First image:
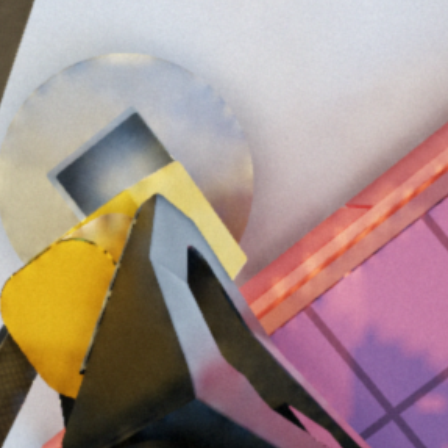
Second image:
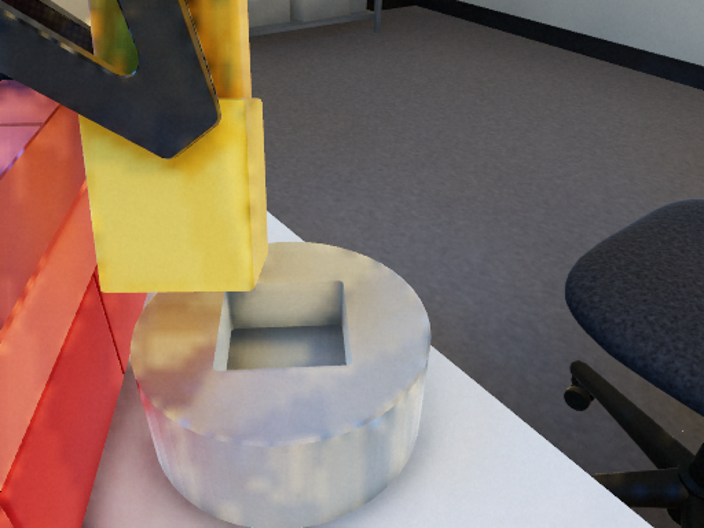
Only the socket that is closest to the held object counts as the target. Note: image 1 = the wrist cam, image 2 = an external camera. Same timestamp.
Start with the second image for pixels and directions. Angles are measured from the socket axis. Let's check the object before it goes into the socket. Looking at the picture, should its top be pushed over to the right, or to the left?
Left

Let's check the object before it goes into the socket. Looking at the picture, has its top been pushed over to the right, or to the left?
Right

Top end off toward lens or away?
away

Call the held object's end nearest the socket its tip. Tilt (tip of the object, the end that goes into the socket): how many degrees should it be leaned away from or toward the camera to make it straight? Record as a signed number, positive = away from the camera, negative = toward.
20°

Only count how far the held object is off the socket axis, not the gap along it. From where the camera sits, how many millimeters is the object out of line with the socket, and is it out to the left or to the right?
19.5 mm, to the left
